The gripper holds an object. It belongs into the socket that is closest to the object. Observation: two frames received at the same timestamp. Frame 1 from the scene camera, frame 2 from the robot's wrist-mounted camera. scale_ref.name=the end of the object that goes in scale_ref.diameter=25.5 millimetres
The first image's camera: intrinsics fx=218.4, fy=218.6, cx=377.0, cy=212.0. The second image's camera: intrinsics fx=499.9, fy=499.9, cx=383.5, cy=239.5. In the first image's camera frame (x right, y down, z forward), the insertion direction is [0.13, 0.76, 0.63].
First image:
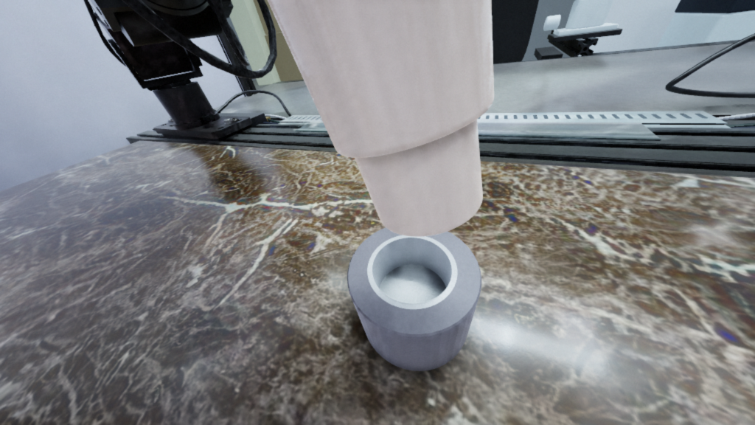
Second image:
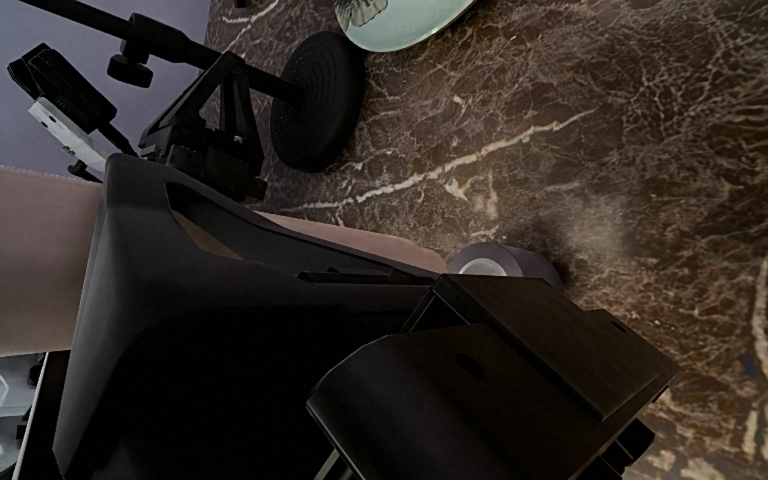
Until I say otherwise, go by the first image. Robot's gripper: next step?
Swing the object's rear end 12 degrees right and 5 degrees toward the camera, pivoting on its leading end. Move the object 5.5 mm left and 5.1 mm away from the camera. Then slide it straight in.
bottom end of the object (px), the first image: x=427, y=205
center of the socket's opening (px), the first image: x=410, y=266
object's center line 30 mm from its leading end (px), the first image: x=394, y=71
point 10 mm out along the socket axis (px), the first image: x=409, y=248
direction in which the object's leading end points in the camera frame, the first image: [0.32, 0.80, 0.51]
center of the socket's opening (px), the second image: x=480, y=293
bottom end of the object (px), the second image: x=423, y=277
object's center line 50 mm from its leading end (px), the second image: x=350, y=274
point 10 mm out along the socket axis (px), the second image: x=466, y=291
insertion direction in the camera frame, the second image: [0.73, 0.14, 0.67]
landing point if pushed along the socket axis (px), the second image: x=470, y=283
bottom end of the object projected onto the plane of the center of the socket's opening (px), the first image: x=426, y=278
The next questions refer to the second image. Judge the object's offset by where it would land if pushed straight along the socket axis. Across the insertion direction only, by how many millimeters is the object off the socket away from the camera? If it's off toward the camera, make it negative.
+6.4 mm
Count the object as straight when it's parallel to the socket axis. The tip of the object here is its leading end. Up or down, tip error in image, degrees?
Up 3°
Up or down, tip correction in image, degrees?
Down 3°
